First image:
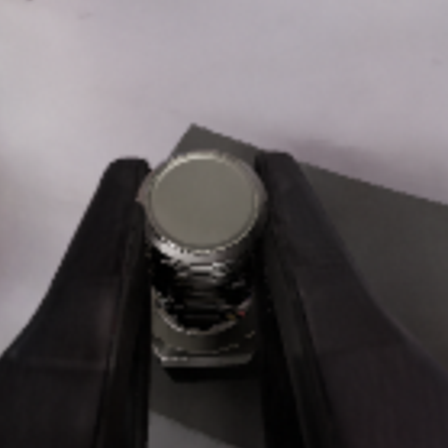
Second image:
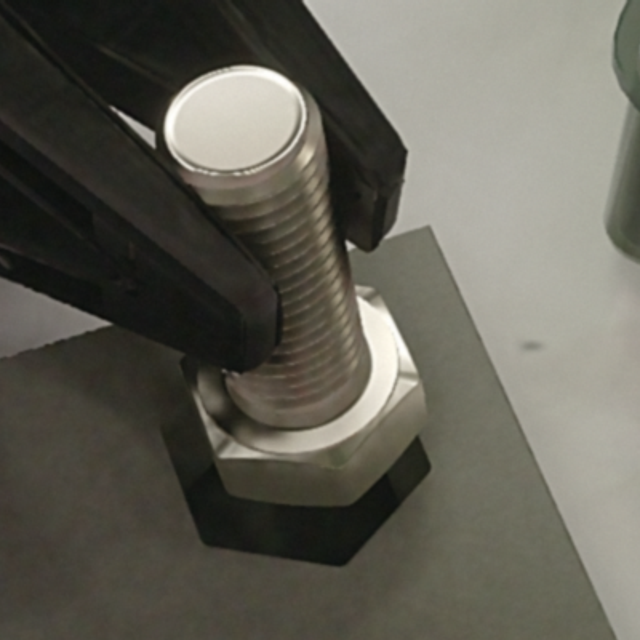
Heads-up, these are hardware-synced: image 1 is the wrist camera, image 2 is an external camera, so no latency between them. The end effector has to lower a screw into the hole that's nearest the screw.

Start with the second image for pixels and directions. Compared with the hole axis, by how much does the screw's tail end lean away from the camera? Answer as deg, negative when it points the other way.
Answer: +6.6
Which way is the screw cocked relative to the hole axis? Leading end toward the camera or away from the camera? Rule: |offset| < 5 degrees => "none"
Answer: toward
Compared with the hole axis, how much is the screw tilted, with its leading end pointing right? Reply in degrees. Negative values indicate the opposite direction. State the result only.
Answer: +9.0
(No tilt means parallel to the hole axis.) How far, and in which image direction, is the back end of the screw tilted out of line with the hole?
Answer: 9.0° to the left
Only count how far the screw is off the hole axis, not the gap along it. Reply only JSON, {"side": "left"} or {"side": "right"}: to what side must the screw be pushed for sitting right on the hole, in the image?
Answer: {"side": "left"}
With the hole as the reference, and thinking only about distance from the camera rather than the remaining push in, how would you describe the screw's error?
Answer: Further from the camera than the target
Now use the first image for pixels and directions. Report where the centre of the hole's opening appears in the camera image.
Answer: [216, 313]
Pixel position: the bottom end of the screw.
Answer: [202, 303]
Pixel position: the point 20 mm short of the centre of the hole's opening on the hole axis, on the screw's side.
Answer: [216, 262]
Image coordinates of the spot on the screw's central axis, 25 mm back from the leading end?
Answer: [202, 262]
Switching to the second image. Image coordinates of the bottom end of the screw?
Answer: [310, 416]
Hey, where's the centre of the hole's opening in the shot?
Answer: [295, 447]
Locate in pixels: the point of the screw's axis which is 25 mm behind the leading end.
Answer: [276, 283]
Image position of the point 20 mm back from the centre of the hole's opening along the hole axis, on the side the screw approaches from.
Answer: [297, 365]
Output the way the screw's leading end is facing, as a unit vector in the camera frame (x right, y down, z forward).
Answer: [0.14, 0.52, 0.84]
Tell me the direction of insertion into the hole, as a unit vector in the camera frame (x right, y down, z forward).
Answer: [-0.02, 0.42, 0.91]
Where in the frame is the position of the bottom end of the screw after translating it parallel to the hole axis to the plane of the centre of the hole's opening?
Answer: [309, 432]
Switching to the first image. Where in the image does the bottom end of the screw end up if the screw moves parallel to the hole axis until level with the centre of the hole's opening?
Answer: [202, 313]
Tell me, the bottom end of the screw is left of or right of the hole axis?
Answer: left
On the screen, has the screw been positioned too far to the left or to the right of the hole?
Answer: It has been positioned too far to the left.
